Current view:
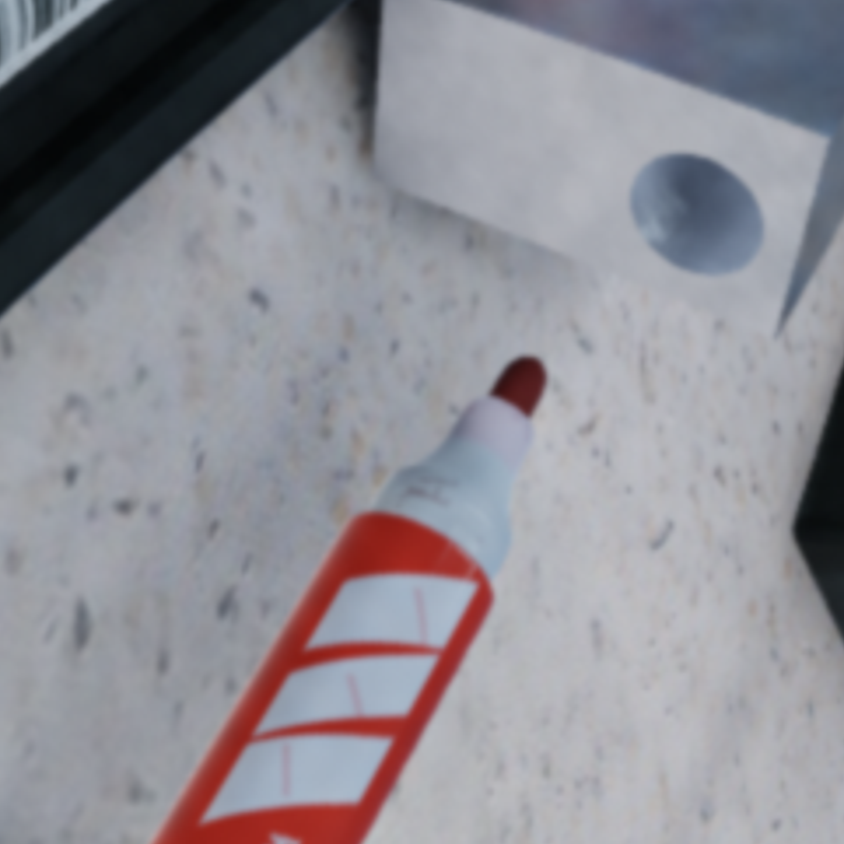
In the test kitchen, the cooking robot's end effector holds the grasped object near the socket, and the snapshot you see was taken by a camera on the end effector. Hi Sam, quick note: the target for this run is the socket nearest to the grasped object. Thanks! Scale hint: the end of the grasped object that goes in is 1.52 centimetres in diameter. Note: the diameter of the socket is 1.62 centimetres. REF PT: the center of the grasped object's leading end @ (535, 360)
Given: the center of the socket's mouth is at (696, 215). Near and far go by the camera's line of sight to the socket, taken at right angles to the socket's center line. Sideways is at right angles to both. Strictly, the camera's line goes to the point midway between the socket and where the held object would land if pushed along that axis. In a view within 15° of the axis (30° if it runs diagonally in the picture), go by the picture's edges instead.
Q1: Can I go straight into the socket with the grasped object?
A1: Not yet. Swing the grasped object's tail end 5° left and 7° towards the camera, pivoting on its leading end. Move the grasped object 5.0 mm right and 1.3 mm away from the camera. Then push it straight in.

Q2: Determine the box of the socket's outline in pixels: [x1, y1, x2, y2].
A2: [630, 153, 763, 275]

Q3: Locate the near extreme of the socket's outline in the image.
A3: (729, 169)

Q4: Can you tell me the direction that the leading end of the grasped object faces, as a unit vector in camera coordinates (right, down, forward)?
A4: [0.45, -0.74, 0.50]

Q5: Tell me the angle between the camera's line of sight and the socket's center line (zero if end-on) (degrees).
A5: 40°

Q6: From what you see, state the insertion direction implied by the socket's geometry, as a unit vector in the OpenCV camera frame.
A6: [0.48, -0.63, 0.60]

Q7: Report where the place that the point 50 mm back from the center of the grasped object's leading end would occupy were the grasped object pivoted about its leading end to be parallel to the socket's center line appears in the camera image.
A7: (267, 727)

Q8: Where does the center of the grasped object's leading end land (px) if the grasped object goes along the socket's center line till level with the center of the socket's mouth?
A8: (664, 182)
